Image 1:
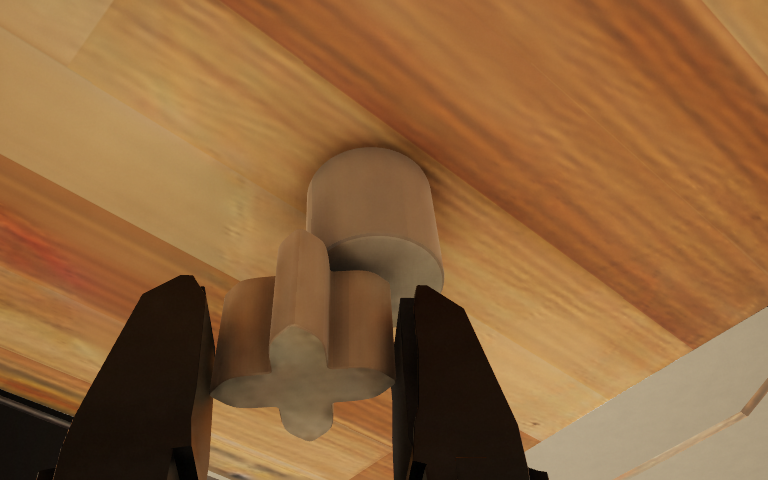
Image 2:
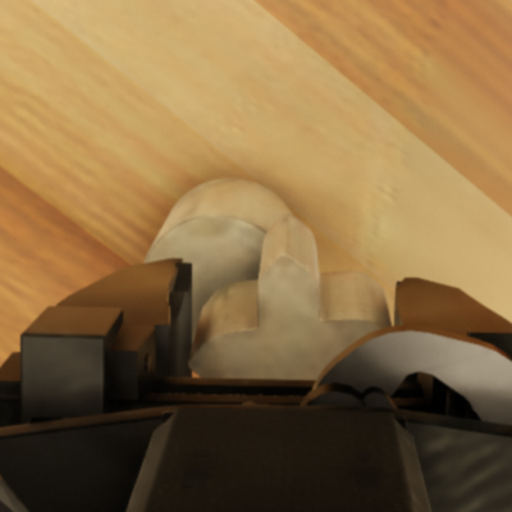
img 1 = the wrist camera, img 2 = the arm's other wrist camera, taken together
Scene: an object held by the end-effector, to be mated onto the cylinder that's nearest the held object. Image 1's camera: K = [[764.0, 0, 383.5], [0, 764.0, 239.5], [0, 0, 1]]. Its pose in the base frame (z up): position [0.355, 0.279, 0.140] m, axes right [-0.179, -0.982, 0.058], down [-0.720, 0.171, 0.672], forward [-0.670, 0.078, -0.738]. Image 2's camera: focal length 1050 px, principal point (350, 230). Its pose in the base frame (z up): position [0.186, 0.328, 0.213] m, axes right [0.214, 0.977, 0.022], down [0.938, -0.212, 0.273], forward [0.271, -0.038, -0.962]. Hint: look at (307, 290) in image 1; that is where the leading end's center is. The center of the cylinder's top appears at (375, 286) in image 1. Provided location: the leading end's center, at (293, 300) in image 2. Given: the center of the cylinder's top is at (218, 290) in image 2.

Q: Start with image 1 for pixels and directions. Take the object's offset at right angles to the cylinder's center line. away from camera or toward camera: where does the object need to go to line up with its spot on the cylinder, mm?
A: away from camera, 1.6 mm
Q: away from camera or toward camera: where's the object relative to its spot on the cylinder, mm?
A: toward camera, 1.6 mm
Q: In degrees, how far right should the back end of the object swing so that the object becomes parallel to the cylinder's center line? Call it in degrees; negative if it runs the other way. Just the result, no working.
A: 1.1
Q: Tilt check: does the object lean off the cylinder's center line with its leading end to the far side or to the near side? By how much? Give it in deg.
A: 0.5° to the far side
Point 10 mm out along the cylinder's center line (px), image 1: (377, 322)
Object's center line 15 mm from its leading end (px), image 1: (304, 347)
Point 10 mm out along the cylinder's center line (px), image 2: (212, 308)
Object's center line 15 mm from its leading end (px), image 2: (292, 331)
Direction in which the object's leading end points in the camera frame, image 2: [-0.04, -0.28, 0.96]
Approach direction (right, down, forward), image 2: [-0.02, -0.27, 0.96]
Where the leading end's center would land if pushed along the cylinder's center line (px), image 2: (293, 296)
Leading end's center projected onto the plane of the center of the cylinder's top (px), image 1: (307, 282)
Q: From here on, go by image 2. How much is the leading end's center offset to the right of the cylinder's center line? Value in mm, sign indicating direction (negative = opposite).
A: 13.8
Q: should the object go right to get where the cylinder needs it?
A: no
